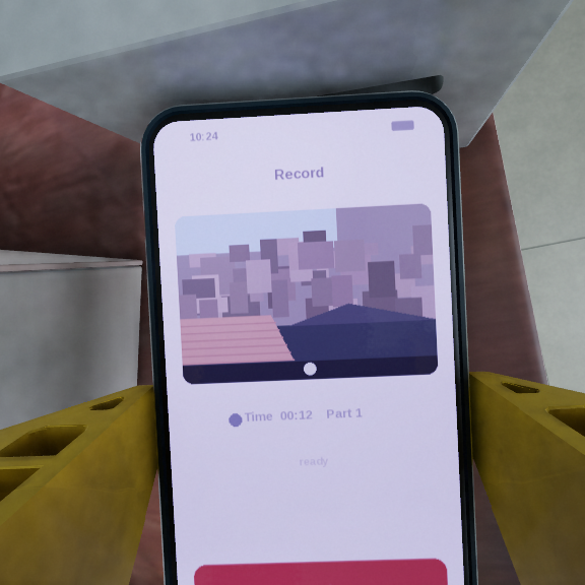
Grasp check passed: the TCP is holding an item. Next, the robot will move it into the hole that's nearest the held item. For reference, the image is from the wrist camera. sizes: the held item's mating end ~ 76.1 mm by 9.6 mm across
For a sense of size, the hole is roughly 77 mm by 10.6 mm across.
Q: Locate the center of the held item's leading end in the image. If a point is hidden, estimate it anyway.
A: (296, 101)
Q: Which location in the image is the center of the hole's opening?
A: (289, 109)
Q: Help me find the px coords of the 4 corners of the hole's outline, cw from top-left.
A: (154, 124), (445, 73), (439, 93), (175, 135)
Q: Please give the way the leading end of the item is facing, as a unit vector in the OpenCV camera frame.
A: [-0.05, -1.00, -0.01]
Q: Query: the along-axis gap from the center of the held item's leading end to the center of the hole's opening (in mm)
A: 1.9 mm
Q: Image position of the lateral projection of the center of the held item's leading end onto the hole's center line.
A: (289, 116)
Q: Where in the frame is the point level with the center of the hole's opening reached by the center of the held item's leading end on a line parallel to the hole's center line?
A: (295, 94)
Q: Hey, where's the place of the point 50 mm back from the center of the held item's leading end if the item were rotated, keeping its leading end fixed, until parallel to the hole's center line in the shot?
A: (306, 305)
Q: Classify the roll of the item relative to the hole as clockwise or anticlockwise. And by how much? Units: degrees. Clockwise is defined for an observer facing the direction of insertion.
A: Clockwise, 14°
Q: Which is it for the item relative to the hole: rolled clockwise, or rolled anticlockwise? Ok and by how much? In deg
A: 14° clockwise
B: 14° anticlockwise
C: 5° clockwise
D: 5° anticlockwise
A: A
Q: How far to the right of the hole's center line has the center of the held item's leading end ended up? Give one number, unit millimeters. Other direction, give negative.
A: 1.8
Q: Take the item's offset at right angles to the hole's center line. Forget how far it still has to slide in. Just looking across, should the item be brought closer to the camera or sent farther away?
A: farther away
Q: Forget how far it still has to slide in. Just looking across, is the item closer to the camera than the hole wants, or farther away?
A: closer
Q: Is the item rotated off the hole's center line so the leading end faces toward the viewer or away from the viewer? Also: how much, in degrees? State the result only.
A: 0°
